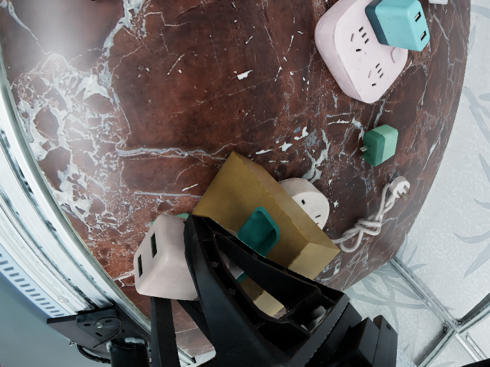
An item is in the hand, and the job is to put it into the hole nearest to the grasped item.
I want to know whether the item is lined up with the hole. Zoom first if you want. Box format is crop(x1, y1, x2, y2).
crop(80, 140, 300, 360)
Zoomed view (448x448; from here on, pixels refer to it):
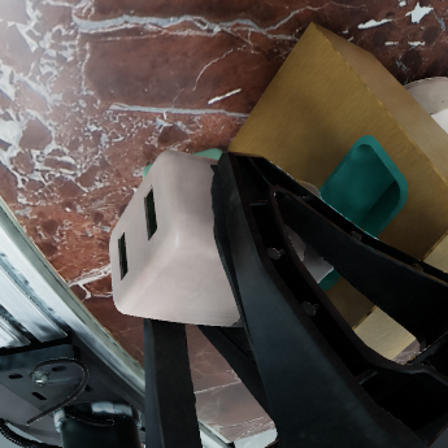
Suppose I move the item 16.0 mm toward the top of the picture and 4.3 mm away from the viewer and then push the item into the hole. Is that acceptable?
Not yet. Twist the item 7° anticlockwise, as seen from its rear end. Then make that move, and push it straight in.
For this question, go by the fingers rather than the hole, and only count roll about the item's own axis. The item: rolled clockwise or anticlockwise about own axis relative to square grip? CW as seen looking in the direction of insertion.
clockwise
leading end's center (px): (331, 263)
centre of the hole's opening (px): (344, 213)
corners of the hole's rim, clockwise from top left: (364, 136), (406, 195), (323, 289), (293, 227)
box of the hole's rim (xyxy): [293, 136, 406, 289]
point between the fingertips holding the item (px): (197, 219)
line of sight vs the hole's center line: 48°
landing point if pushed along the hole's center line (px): (344, 265)
